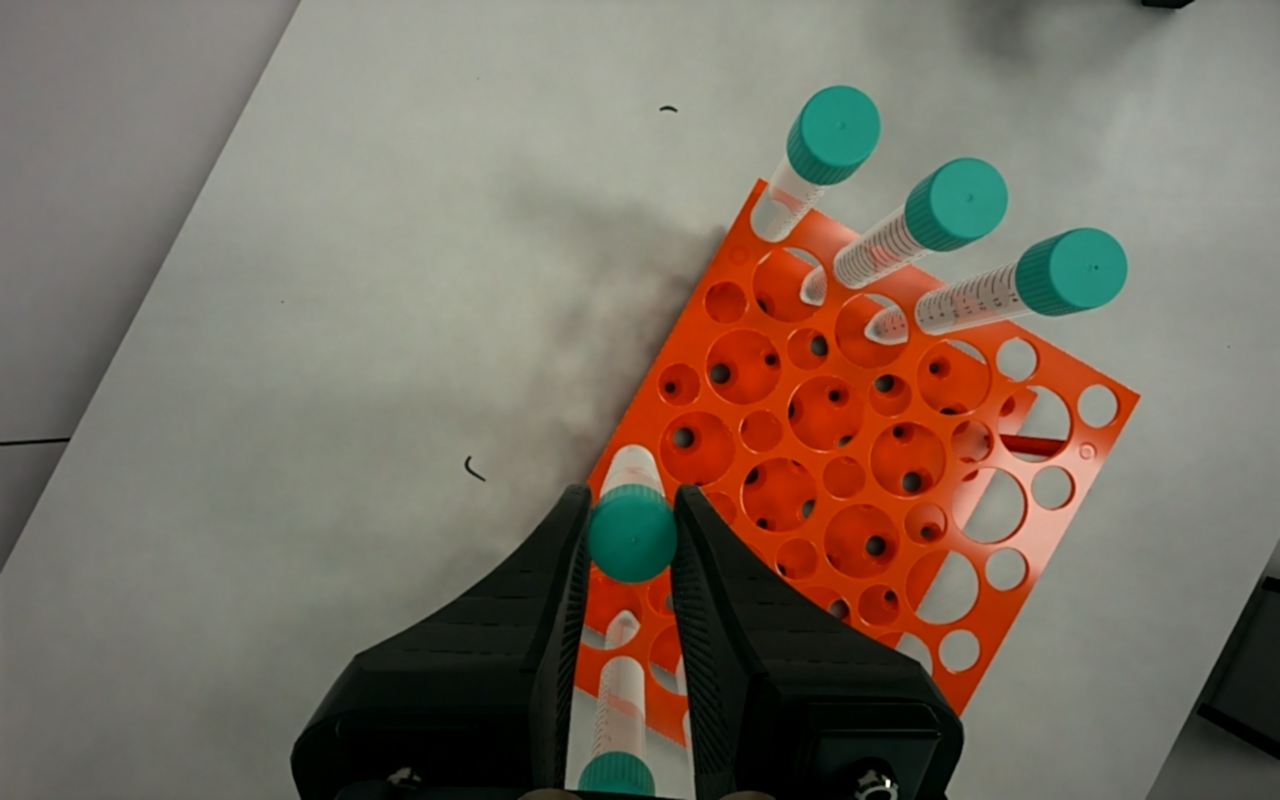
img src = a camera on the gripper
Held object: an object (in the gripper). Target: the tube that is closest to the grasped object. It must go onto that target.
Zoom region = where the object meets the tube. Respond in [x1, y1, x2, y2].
[540, 420, 730, 610]
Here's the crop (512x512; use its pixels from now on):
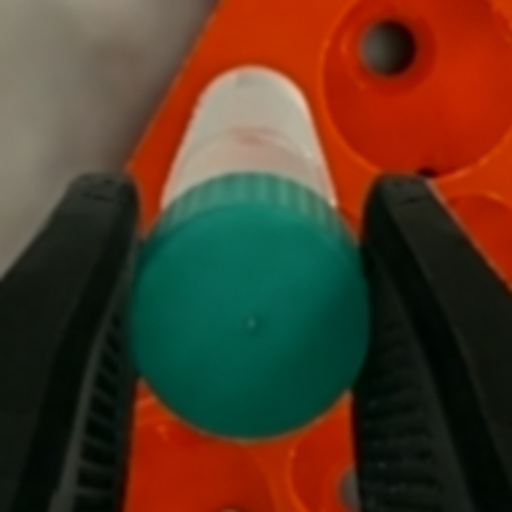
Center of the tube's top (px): (248, 214)
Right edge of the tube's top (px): (337, 213)
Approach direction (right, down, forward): [-0.01, 0.00, 1.00]
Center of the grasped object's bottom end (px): (249, 283)
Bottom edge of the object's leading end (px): (249, 395)

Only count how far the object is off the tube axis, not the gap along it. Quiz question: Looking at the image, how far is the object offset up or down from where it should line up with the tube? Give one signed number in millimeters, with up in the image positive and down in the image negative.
-5.9 mm

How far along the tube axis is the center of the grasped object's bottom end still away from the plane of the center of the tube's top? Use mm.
Unclear from nearly end-on: about 0 to 8 mm. A side view would help.

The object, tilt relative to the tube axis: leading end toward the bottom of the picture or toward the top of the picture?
Up

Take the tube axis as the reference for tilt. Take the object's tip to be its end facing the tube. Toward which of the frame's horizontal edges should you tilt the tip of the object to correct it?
Toward the bottom edge
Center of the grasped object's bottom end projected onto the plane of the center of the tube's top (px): (249, 276)
